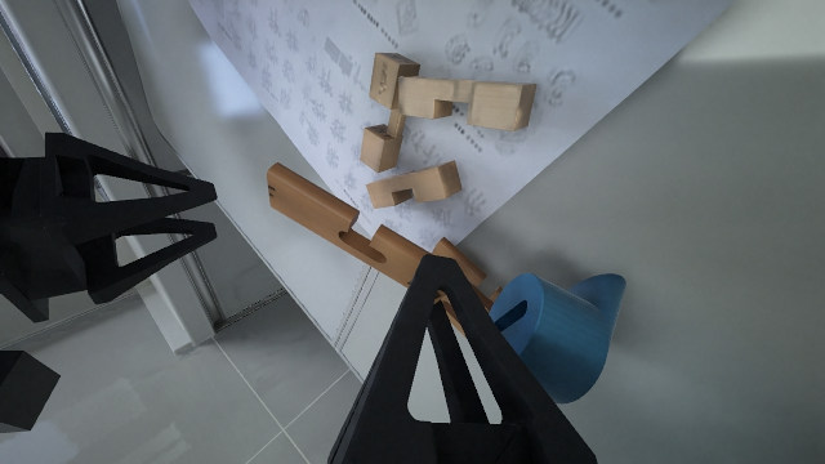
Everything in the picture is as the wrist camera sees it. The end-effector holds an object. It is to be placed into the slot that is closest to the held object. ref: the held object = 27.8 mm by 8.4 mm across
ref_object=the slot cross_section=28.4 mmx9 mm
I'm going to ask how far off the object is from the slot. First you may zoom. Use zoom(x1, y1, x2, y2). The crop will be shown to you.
zoom(200, 54, 610, 464)
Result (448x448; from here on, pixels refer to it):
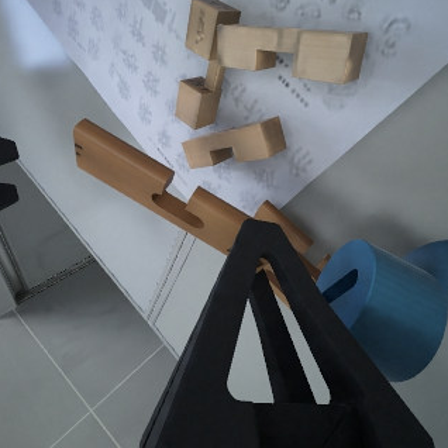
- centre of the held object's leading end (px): (270, 256)
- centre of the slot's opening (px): (336, 289)
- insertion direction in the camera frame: [0.89, 0.46, 0.03]
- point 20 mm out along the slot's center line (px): (295, 268)
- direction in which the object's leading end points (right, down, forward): [0.86, 0.51, 0.01]
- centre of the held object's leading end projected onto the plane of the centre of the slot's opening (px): (336, 290)
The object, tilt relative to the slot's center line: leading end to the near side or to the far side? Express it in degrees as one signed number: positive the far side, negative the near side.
-1
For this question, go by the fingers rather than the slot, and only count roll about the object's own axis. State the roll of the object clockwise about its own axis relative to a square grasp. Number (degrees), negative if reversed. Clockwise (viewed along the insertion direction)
2
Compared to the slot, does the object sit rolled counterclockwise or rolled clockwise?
clockwise
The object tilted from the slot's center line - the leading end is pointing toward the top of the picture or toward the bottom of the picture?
down
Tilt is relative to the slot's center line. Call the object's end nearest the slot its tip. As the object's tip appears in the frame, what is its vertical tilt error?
Tip tilted down
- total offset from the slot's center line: 0.3 mm
